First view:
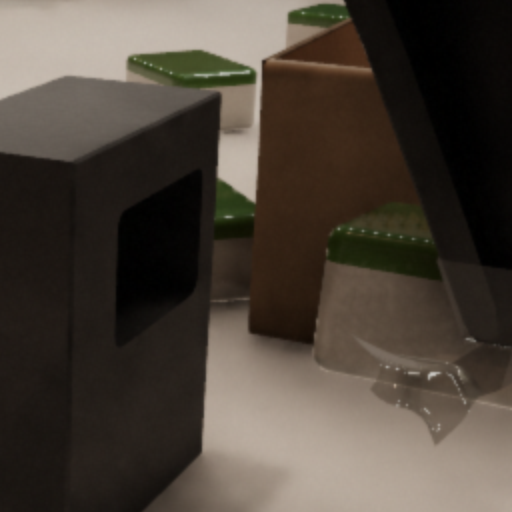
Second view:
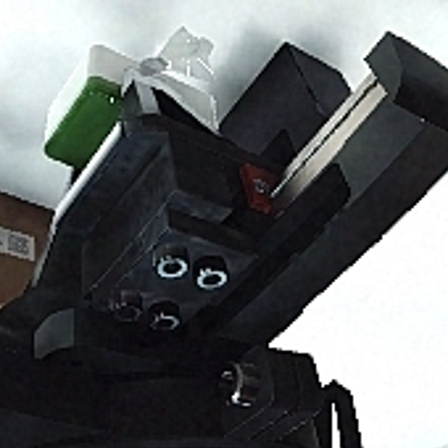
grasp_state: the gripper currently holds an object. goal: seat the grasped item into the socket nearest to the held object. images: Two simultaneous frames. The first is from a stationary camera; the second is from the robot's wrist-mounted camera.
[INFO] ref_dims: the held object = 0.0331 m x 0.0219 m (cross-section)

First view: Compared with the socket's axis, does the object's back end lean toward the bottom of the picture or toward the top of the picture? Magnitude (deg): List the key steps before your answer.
Leading end at [346, 279]
10 mm back along its center line: [411, 291]
If it were straight, that would be at [411, 290]
The difference has a component of 1.0 px toward the bottom of the picture
At about 6.66 px/mm, that's 1.0 / 6.66 = 0.2 mm
Its back end leans asin(0.2 / 10) = 1° that way, so its leading end points toward the top of the picture
So: 1° down
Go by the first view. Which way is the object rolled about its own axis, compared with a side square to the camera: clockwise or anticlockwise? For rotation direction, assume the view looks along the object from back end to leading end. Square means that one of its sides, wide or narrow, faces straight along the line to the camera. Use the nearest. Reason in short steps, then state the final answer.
Across its leading end, its midline runs from [336, 346] to [356, 211]
Square to the camera, that would run from [332, 347] to [359, 211]
So it's rolled about 12° anticlockwise
So: anticlockwise
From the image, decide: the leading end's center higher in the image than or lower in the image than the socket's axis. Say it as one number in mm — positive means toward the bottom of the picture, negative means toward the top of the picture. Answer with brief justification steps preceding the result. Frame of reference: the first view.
Leading end at [346, 279], socket at [160, 255]
Gap along the axis ≈ 31.6 mm
Pushed straight in, it lands at [157, 249]
Its miss has a component of 5.5 px toward the top of the picture
Scale that way ≈ 6.1 px/mm
Offset = 5.5 / 6.1 = 0.9 mm
So: -0.9
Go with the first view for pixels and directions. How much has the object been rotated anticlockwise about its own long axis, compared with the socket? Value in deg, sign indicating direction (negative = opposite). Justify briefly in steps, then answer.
Across its leading end, its midline runs from [336, 346] to [356, 211]
Matched to the socket, that would run from [338, 344] to [353, 213]
So it's rolled about 7° clockwise
So: -7
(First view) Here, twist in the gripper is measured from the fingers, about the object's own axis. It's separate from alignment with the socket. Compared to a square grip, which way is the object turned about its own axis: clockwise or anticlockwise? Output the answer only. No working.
clockwise
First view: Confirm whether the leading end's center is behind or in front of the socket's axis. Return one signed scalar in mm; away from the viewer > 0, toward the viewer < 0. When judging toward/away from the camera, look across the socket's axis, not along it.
-1.8
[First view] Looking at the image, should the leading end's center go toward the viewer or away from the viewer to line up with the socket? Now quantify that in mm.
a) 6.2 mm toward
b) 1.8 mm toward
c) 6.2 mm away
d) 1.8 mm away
d
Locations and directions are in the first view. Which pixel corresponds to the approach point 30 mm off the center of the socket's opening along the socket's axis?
[337, 284]
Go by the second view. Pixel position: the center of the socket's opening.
[263, 180]
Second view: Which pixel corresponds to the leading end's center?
[190, 150]
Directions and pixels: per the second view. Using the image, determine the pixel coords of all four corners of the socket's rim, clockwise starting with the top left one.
[284, 125], [302, 169], [240, 235], [228, 190]
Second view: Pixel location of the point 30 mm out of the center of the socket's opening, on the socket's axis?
[191, 151]
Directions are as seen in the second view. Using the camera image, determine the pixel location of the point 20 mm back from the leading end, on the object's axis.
[136, 127]
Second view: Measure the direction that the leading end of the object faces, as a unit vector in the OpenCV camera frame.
[0.85, 0.39, 0.35]
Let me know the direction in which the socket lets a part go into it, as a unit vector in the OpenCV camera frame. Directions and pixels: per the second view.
[0.85, 0.39, 0.37]
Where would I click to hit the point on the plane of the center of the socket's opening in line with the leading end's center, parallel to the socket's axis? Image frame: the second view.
[266, 180]
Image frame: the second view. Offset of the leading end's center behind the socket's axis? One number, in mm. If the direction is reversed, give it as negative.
-2.0
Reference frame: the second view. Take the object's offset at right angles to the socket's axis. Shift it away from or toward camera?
Away
